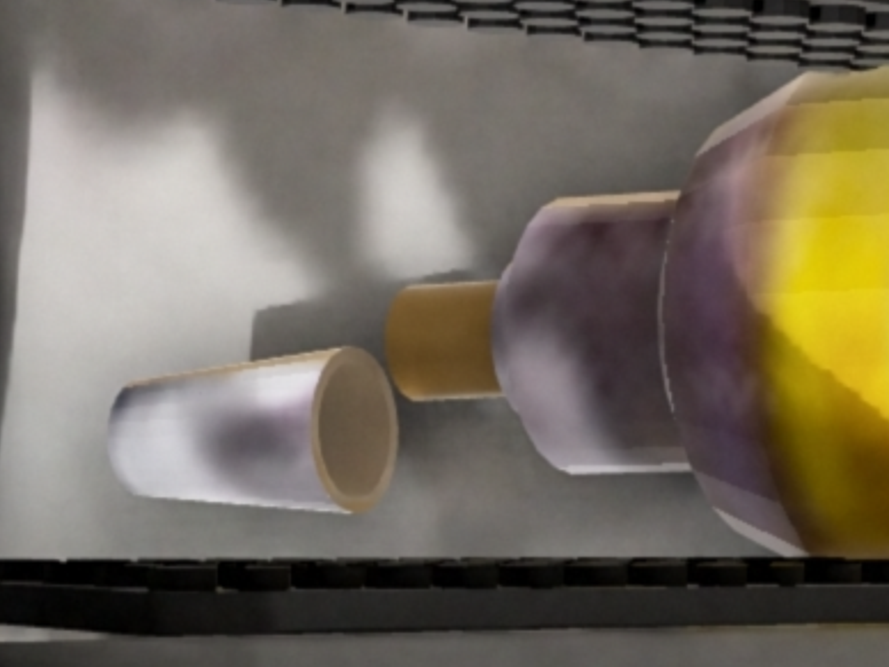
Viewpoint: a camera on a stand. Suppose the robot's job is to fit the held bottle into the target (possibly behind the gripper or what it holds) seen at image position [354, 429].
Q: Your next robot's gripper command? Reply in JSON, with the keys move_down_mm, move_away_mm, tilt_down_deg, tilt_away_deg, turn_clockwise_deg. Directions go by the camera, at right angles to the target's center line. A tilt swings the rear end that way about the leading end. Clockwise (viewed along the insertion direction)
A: {"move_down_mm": 5.4, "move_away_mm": -3.5, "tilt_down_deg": 0, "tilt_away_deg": 1, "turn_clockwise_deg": 0}
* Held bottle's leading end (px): [415, 343]
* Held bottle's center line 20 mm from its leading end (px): [689, 331]
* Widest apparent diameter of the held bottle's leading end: 114 px
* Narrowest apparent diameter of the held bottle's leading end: 60 px
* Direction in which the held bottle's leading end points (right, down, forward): [-0.90, 0.04, 0.43]
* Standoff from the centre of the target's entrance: 2.7 mm
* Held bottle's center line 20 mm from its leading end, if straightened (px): [693, 330]
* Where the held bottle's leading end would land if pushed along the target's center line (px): [379, 344]
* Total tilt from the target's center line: 1°
